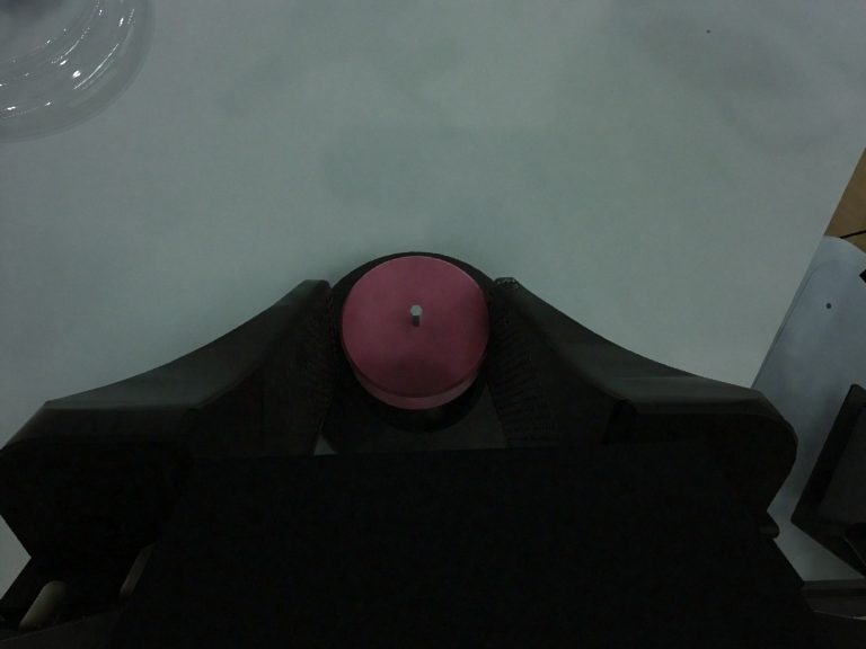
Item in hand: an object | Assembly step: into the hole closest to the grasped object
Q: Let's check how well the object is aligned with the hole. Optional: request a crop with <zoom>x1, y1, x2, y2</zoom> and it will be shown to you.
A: <zoom>270, 230, 540, 500</zoom>
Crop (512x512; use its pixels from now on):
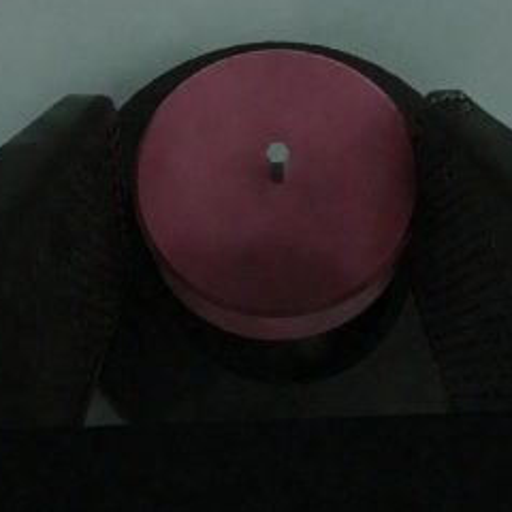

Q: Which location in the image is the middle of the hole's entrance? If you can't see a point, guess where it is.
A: (288, 254)

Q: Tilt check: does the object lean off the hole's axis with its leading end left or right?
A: Right

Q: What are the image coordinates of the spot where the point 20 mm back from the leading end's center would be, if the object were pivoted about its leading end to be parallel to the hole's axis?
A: (300, 185)

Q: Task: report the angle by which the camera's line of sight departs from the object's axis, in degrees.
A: 20°

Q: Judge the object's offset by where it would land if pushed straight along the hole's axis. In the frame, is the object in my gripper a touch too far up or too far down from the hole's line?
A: up

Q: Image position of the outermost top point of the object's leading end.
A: (279, 94)

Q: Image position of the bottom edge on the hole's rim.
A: (287, 385)

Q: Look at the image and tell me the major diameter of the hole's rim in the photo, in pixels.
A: 256 px

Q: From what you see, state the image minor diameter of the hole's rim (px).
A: 251 px

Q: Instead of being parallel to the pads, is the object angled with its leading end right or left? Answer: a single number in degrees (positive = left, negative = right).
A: 1

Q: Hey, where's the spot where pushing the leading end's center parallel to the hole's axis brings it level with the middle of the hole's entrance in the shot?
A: (271, 220)

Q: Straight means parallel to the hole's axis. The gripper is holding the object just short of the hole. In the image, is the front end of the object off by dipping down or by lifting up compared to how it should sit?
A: down

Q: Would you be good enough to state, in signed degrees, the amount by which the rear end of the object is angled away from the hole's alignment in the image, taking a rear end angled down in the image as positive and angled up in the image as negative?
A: -12°

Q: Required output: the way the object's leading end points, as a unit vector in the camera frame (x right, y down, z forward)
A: [-0.02, 0.38, 0.93]

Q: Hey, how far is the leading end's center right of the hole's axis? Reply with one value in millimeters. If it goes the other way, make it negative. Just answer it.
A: -2.6

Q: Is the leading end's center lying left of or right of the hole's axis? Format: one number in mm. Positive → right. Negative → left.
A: -2.6

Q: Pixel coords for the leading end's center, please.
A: (278, 211)

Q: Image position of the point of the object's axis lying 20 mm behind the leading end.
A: (277, 152)
